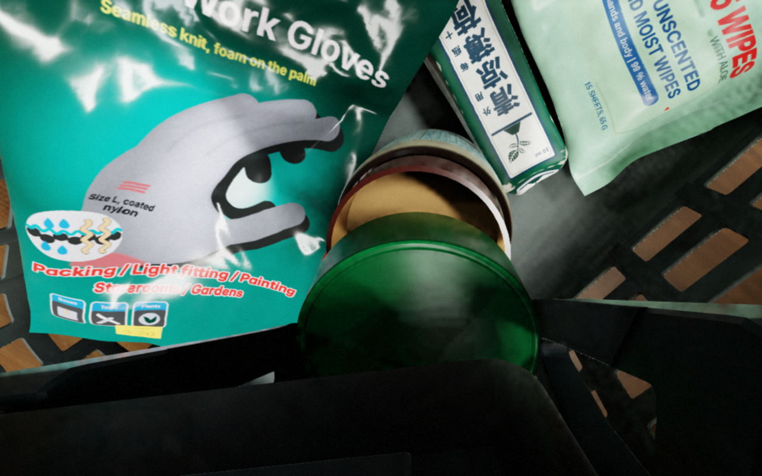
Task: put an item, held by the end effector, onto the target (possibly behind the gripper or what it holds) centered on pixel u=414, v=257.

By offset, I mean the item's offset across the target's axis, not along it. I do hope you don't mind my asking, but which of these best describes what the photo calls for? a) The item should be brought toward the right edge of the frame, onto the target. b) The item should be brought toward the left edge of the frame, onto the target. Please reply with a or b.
b
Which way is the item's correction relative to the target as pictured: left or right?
Left
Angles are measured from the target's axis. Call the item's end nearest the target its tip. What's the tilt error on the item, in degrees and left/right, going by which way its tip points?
7° left
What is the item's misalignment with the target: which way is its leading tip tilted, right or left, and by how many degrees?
Left, 7 degrees
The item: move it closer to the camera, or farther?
Closer
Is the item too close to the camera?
No.
